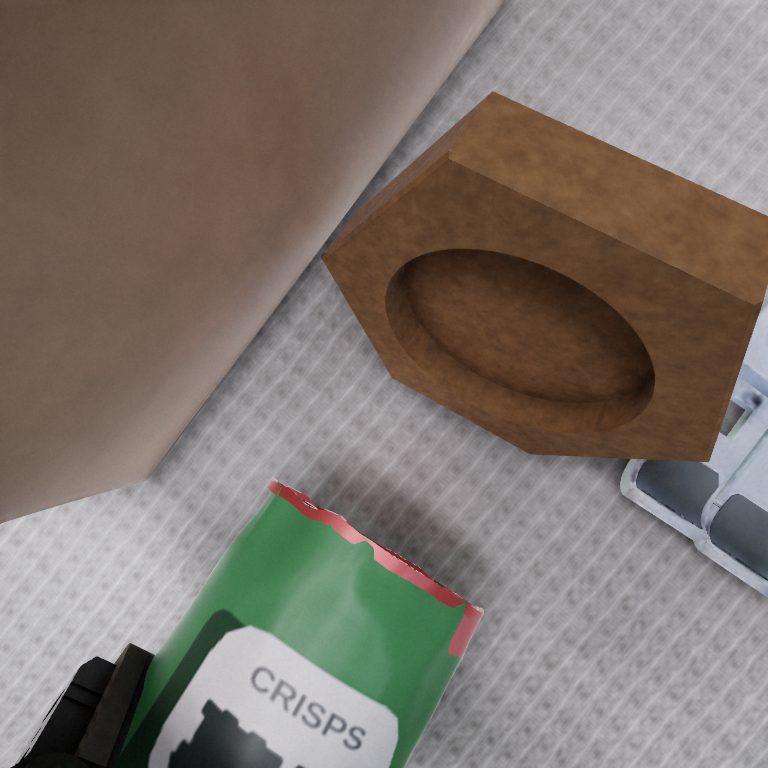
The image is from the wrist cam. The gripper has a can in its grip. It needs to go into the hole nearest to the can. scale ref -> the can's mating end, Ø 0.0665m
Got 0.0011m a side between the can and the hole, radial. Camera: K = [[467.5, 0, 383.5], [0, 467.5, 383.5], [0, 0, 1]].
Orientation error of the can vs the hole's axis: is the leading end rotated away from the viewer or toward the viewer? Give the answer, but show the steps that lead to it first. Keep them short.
Leading end at (376, 537)
50 mm back along its center line: (272, 719)
If it were straight, that would be at (272, 729)
The difference has a component of 6.8 px away from the viewer
At about 1.26 px/mm, that's 6.8 / 1.26 = 5.4 mm
Its rear end leans asin(5.4 / 50) = 6° that way, so its leading end points toward the viewer
Answer: Toward
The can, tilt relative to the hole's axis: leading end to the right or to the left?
Right
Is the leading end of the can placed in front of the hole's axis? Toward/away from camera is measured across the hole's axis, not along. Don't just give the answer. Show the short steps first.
Leading end at (376, 537), hole at (503, 355)
Gap along the axis ≈ 51.0 mm
Pushed straight in, it lands at (456, 392)
Its miss has a component of 53.2 px away from the viewer
Scale that way ≈ 1.68 px/mm
Offset = 53.2 / 1.68 = 31.7 mm
Answer: No
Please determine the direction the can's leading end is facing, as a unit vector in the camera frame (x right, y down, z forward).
[0.52, -0.81, 0.27]
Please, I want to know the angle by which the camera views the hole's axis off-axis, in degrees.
58
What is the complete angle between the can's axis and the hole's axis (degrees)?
6
